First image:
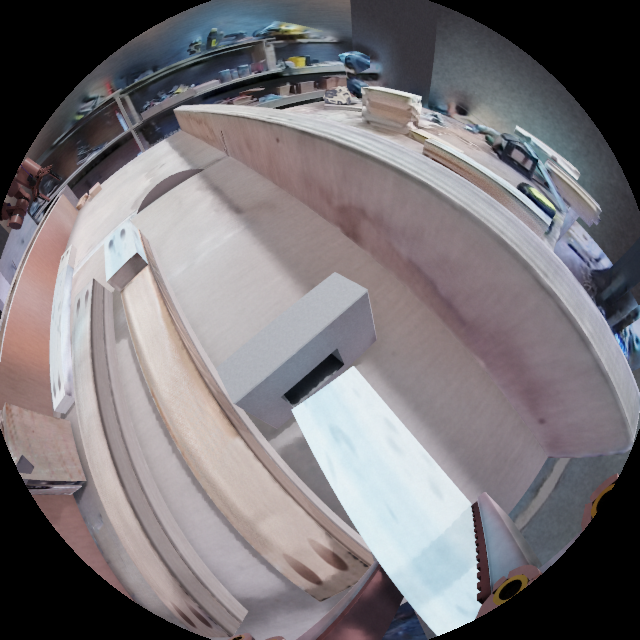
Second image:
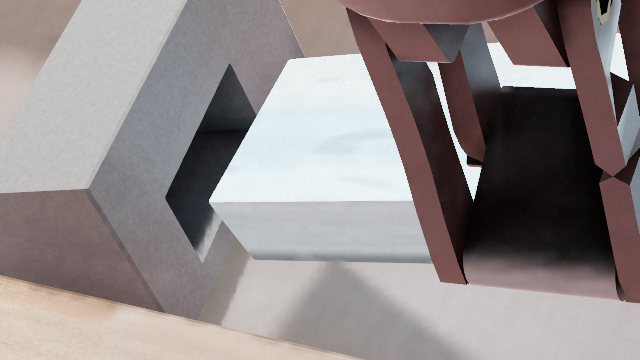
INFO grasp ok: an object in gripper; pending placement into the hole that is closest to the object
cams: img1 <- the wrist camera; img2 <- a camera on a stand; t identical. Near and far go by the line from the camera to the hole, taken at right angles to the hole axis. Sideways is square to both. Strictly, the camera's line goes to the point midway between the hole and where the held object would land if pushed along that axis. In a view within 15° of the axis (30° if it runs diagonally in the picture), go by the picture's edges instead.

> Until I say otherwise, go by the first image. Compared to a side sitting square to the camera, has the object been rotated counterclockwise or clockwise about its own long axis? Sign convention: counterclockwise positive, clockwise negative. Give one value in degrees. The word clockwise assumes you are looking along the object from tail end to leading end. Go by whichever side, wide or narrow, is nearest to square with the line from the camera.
5
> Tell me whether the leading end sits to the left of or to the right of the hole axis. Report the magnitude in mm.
Left, 0.5 mm
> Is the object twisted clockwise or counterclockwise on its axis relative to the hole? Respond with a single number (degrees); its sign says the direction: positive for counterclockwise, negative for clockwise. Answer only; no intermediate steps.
3
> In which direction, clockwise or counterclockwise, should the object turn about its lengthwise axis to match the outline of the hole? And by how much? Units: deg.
Clockwise, 3 deg
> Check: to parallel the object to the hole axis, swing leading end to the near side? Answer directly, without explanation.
Yes
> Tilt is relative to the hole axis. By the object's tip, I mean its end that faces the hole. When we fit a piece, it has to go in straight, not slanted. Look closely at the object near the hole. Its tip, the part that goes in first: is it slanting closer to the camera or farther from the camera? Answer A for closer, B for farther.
B
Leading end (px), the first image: (328, 395)
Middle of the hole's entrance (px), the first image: (314, 380)
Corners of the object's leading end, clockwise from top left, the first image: (290, 409), (353, 365), (362, 381), (306, 421)
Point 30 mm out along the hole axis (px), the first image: (347, 412)
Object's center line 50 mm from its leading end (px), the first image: (376, 465)
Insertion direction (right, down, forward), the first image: [-0.60, -0.47, 0.64]
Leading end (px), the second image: (271, 158)
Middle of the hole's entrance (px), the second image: (216, 160)
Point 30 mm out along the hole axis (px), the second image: (334, 153)
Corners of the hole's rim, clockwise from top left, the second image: (229, 62), (262, 127), (202, 263), (164, 197)
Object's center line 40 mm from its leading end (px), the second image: (418, 153)
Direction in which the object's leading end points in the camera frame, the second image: [-0.79, 0.01, 0.62]
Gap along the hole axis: 14.4 mm
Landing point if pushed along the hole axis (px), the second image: (215, 161)
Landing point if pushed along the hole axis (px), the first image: (314, 380)
